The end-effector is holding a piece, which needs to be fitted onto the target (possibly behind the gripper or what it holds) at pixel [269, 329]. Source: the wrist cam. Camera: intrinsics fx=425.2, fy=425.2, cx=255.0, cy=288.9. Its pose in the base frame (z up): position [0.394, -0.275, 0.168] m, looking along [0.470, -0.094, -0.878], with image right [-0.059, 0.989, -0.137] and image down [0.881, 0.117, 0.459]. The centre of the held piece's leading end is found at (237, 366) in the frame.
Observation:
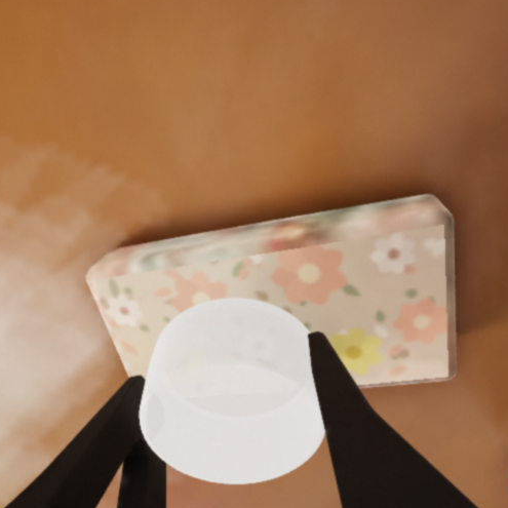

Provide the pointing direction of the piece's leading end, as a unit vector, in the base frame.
[-0.07, -0.13, -0.99]

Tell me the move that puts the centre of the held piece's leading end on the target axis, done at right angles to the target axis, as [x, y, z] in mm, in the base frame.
[-0.2, 6.5, 0.0]

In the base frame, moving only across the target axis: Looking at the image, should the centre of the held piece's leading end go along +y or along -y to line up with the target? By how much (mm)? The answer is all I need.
+y, 7 mm

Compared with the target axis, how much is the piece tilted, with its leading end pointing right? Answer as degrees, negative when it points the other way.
-8

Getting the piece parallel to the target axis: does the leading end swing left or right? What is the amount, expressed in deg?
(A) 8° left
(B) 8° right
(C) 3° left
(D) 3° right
B

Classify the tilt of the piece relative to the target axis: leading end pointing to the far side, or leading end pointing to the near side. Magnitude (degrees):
Near side, 3°

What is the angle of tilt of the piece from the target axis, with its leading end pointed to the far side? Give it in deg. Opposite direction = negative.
-3

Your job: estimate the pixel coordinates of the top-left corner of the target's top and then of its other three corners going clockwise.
(84, 277), (450, 215), (456, 381), (143, 408)

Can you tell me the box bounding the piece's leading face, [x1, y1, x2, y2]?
[153, 296, 319, 422]

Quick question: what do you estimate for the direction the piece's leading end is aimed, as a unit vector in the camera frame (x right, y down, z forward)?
[0.01, -0.53, 0.85]

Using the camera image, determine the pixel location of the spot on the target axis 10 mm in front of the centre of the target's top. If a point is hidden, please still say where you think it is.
(265, 348)

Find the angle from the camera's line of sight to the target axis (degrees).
33°

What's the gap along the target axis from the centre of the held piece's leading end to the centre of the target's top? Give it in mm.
19 mm

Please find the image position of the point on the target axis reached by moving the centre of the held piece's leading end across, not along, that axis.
(261, 368)

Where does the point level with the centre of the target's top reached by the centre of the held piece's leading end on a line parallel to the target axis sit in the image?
(248, 327)
